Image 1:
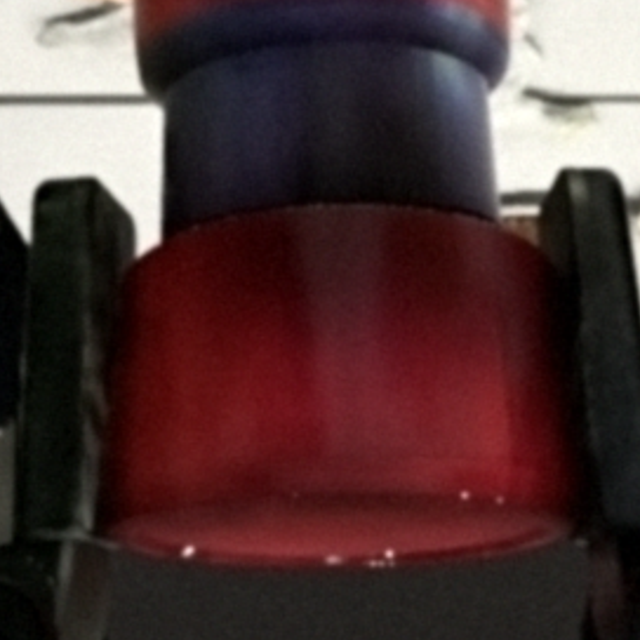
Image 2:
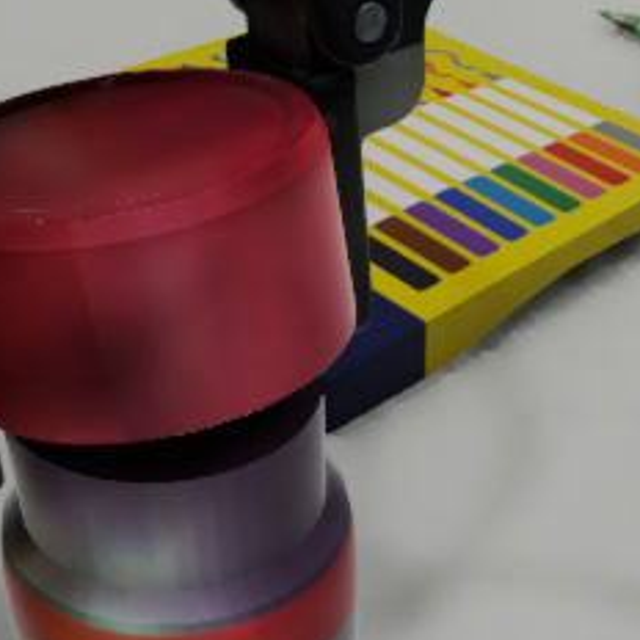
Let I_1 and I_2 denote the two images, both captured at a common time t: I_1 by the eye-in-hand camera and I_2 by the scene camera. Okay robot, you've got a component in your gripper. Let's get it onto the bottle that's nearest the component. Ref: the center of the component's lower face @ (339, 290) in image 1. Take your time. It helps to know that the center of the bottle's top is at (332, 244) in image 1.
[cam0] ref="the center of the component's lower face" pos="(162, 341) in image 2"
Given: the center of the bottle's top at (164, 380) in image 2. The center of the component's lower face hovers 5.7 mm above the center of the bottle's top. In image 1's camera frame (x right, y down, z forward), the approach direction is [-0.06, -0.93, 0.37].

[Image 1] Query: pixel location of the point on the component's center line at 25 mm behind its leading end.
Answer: (339, 514)
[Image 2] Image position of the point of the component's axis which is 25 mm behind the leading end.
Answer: (115, 152)
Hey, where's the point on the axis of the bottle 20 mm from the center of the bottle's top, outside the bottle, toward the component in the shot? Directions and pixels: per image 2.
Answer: (149, 245)
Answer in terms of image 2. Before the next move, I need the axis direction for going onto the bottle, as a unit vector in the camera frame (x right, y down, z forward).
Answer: [-0.08, 0.73, 0.68]
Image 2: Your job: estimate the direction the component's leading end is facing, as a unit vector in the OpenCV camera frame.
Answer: [0.07, 0.79, 0.60]
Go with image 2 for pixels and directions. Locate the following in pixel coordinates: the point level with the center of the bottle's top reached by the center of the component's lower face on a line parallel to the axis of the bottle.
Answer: (166, 378)
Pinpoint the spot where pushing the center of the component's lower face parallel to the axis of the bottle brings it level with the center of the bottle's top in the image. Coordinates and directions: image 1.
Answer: (336, 243)
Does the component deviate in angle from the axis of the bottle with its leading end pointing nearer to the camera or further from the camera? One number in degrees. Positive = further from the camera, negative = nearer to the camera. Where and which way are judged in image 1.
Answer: 10
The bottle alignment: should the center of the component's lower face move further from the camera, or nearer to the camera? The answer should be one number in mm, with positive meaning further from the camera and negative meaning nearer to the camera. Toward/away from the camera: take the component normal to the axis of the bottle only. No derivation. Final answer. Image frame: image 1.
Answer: 0.4
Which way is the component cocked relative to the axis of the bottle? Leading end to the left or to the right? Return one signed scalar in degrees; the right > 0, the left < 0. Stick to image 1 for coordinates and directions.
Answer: 3
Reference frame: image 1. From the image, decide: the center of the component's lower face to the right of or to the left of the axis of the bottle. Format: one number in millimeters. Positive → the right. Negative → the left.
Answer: 0.5
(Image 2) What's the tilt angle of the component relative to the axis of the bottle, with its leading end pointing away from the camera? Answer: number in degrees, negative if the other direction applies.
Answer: -8
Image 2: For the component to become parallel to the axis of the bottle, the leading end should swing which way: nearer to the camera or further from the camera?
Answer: Further
